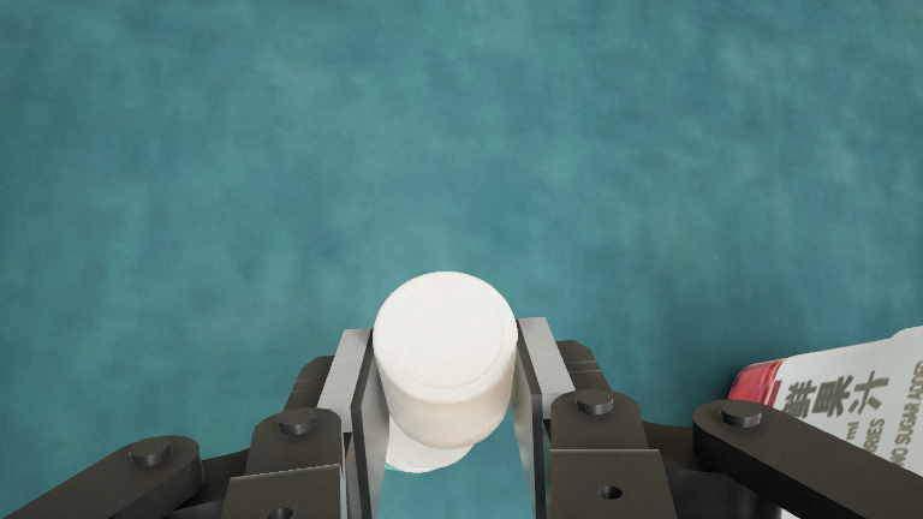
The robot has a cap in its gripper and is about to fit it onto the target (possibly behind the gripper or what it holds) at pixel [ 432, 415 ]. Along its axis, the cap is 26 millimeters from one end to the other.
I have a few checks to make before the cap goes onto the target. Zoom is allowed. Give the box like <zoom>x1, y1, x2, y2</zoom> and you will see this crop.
<zoom>340, 240, 570, 470</zoom>
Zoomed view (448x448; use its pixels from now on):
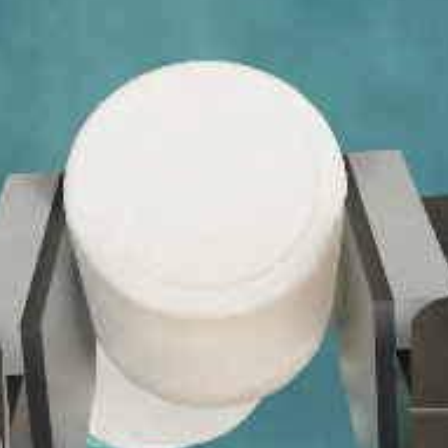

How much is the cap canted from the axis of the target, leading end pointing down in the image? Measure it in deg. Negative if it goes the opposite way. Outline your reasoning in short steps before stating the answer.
Leading end at [210, 289]
20 mm back along its center line: [206, 208]
If it were straight, that would be at [266, 273]
The difference has a component of 65.2 px up in the image
At about 11.0 px/mm, that's 65.2 / 11.0 = 5.9 mm
Its rear end leans asin(5.9 / 20) = 17° that way, so its leading end points down in the image
=> 17

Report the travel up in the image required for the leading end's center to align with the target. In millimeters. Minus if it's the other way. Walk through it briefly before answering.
Leading end at [210, 289], target at [180, 341]
Gap along the axis ≈ 12.3 mm
Pushed straight on, it lands at [182, 297]
Its miss has a component of 44.3 px up in the image
Scale that way ≈ 9.28 px/mm
Offset = 44.3 / 9.28 = 4.8 mm
=> -4.8

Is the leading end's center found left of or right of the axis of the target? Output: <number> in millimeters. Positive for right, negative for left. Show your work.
Leading end at [210, 289], target at [180, 341]
Gap along the axis ≈ 12.3 mm
Pushed straight on, it lands at [182, 297]
Its miss has a component of 1.7 px right
Scale that way ≈ 8.91 px/mm
Offset = 1.7 / 8.91 = 0.2 mm
=> 0.2

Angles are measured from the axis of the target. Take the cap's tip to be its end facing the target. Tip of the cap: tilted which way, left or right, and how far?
15° to the right

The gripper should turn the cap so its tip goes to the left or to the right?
So the tip goes to the left.

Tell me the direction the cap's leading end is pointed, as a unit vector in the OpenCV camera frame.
[0.01, 0.51, 0.86]
